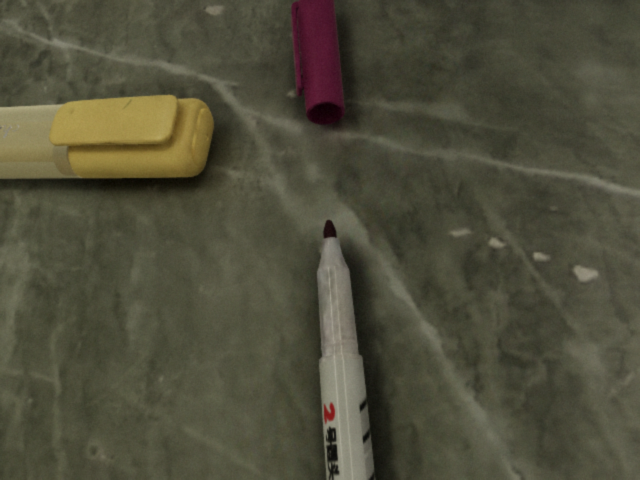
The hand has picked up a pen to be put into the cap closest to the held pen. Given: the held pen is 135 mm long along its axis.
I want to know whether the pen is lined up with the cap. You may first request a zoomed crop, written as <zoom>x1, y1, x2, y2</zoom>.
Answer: <zoom>170, 100, 470, 400</zoom>
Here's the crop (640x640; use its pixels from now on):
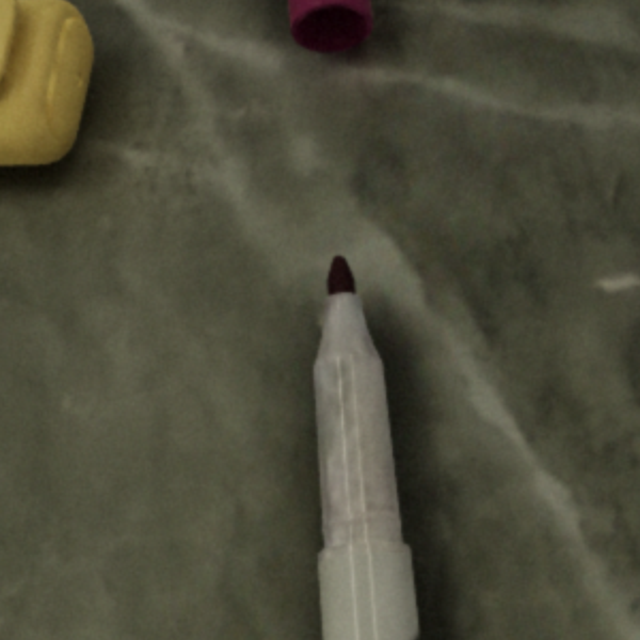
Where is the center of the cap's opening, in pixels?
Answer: [332, 29]
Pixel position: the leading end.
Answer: [338, 256]
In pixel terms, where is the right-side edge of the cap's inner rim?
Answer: [367, 25]
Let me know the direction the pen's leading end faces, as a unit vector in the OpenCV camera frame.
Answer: [-0.07, -0.91, 0.40]
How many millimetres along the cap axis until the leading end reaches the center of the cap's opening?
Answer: 34 mm
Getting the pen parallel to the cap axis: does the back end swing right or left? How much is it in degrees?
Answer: 0 degrees
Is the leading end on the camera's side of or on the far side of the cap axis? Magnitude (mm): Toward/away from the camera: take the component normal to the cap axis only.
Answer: camera's side, 2 mm
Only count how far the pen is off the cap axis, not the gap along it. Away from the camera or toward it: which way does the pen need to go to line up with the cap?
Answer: away
